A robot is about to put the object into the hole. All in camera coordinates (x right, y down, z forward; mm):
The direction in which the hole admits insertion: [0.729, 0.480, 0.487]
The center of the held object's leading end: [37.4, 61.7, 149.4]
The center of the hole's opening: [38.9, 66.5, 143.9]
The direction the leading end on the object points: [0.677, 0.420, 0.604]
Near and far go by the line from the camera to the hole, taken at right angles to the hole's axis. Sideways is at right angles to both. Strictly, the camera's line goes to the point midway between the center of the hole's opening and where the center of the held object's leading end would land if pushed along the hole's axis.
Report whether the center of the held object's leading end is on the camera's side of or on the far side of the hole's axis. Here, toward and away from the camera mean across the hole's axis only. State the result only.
far side
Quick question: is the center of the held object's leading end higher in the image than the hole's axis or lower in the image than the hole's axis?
higher
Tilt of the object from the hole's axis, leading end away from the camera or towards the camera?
away
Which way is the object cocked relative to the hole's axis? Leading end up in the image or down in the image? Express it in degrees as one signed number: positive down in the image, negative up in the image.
-4
